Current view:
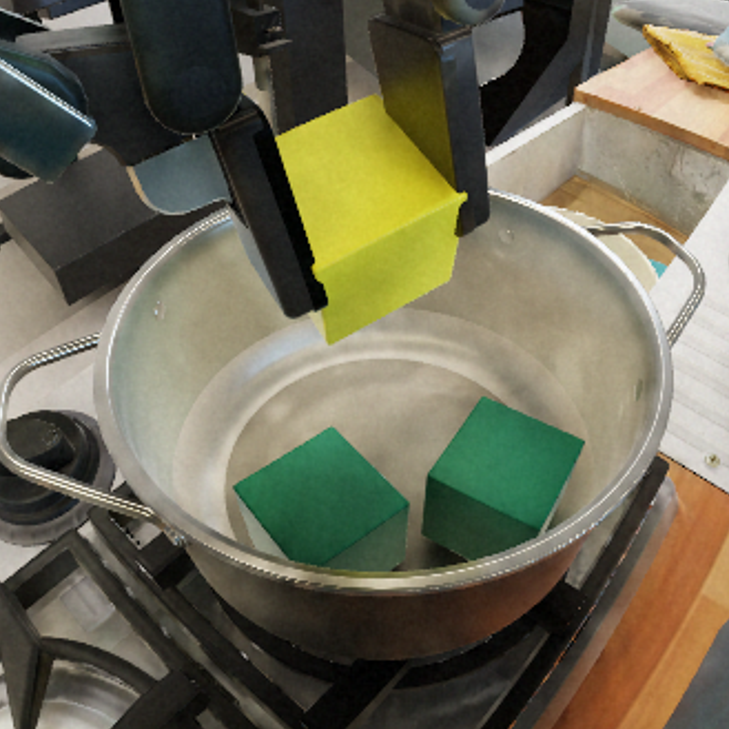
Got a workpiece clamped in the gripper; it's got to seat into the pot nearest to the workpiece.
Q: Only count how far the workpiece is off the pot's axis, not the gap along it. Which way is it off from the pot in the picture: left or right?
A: Left
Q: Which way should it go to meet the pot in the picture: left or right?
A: Right
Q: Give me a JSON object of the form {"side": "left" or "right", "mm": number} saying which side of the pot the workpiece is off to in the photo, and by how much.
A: {"side": "left", "mm": 6}
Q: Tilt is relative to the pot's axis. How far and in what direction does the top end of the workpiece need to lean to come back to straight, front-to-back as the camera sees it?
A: 21.4° away from the camera
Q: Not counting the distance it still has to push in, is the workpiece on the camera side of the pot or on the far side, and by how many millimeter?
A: On the far side, 3 mm.
